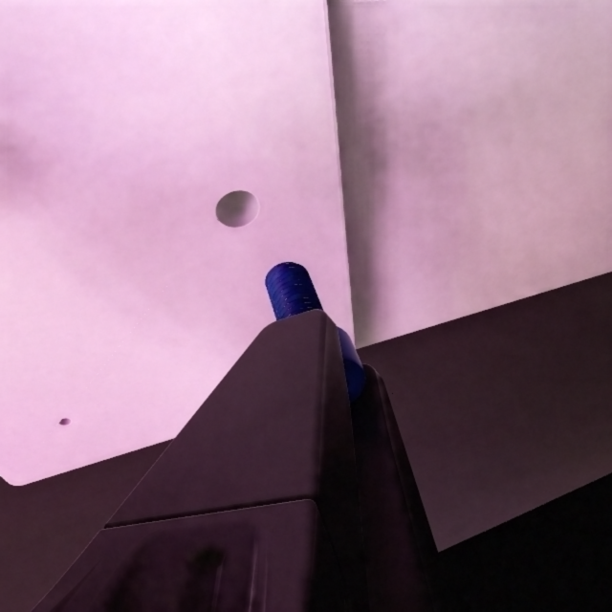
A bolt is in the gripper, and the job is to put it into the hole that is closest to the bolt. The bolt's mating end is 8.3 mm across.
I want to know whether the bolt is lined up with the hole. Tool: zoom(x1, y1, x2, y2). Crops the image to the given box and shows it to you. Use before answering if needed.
zoom(160, 170, 370, 380)
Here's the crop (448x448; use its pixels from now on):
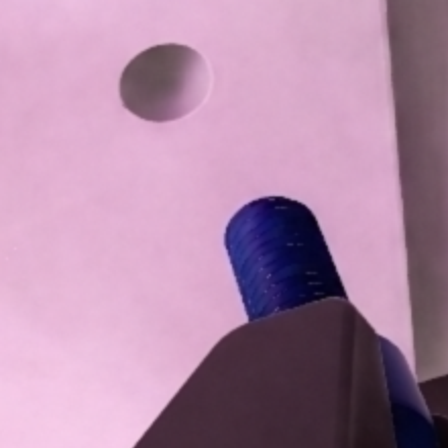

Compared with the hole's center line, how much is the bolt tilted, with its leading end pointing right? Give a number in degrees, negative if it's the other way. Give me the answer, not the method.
+1

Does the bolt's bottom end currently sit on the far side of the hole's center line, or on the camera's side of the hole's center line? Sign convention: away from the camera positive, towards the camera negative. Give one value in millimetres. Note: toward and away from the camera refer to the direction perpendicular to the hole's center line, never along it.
+2.3

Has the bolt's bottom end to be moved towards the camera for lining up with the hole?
Yes

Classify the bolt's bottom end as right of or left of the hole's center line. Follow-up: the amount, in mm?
Right, 4.4 mm

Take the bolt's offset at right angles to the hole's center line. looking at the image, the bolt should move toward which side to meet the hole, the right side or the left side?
the left side

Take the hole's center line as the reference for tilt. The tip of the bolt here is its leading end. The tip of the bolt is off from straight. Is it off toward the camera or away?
away

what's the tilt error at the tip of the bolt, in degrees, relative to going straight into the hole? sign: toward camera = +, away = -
-7°

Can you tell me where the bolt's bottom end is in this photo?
(270, 232)

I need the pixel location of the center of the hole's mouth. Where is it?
(166, 84)

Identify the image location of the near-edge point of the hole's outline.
(152, 48)

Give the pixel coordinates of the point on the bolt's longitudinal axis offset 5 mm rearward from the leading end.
(283, 266)

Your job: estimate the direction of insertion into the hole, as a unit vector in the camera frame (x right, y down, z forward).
[-0.28, -0.69, 0.67]

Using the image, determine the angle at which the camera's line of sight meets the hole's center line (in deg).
37 degrees

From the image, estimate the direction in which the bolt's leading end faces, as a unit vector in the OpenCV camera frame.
[-0.23, -0.61, 0.76]

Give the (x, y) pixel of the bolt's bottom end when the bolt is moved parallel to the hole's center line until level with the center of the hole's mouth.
(214, 86)

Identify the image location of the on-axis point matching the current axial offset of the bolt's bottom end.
(216, 232)
